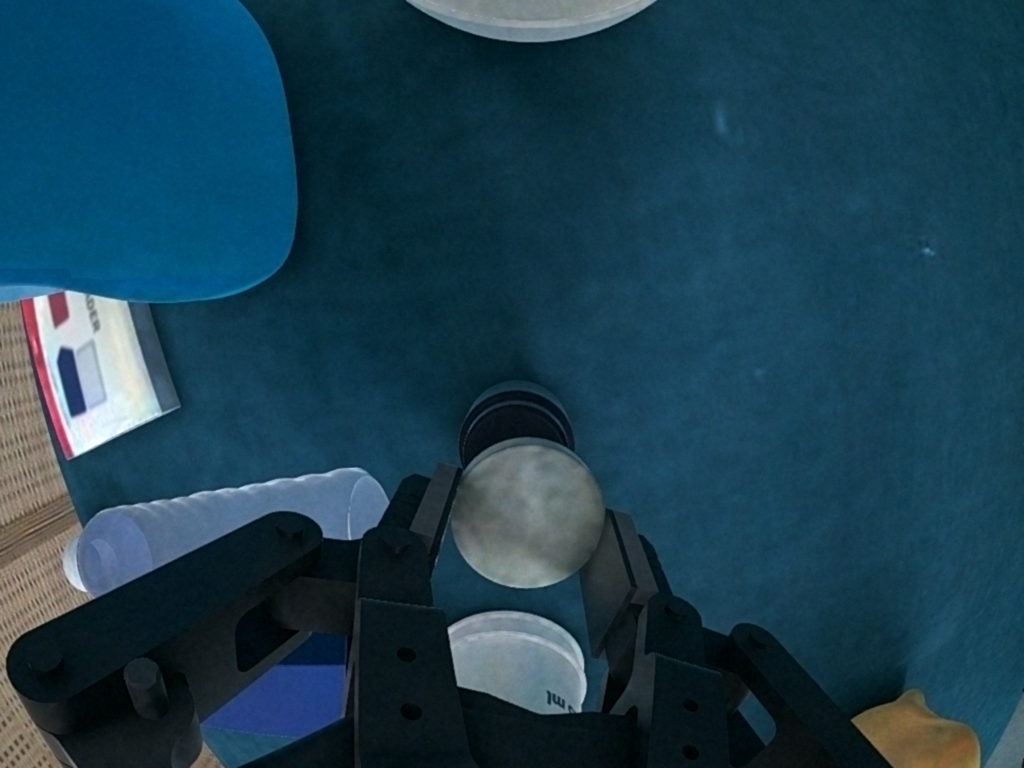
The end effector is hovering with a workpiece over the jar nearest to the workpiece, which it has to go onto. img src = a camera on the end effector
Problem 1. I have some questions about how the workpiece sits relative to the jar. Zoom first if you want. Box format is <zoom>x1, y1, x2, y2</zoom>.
<zoom>430, 350, 700, 620</zoom>
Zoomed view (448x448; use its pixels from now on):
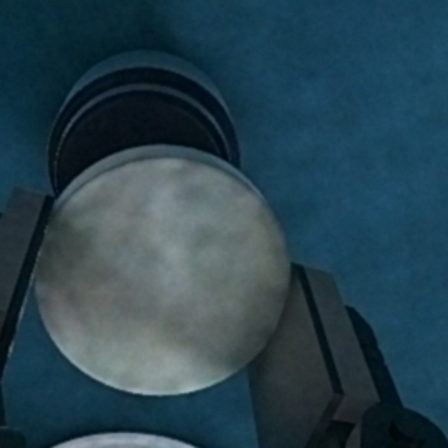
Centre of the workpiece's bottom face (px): (160, 261)
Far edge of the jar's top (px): (142, 261)
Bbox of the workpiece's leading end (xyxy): [40, 144, 279, 368]
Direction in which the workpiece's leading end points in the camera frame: [-0.02, -0.09, 1.00]
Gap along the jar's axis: 26.0 mm
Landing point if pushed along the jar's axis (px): (159, 207)
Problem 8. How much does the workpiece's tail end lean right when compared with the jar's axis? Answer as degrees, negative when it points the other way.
2
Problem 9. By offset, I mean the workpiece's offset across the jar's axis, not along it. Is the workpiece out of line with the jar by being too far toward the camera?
No
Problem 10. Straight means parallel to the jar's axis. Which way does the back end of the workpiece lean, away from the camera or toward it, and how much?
Toward the camera, 5 degrees.
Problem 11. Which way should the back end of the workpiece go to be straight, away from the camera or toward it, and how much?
Away from the camera, 5 degrees.
